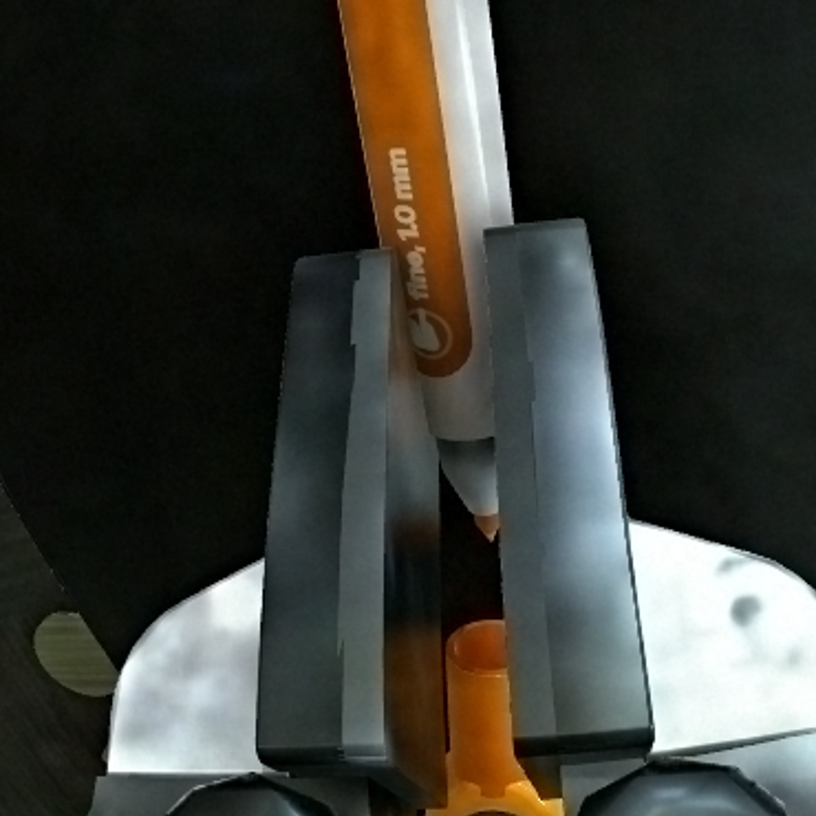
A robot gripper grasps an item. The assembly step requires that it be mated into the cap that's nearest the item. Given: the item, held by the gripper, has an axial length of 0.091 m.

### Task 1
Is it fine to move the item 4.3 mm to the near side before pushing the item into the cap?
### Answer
Not yet. That move goes the wrong way. Swing the item's tail end 5 degrees right and 11 degrees to the far side, pivoting on its leading end. Shift the item 4.3 mm to the far side. Then slide it straight in.
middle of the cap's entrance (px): [492, 646]
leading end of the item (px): [491, 542]
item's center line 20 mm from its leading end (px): [465, 366]
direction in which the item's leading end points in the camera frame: [0.13, 0.84, 0.52]
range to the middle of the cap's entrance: 10.0 cm
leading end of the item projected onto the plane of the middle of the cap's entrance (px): [493, 670]
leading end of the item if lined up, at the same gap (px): [490, 520]
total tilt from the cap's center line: 13 degrees
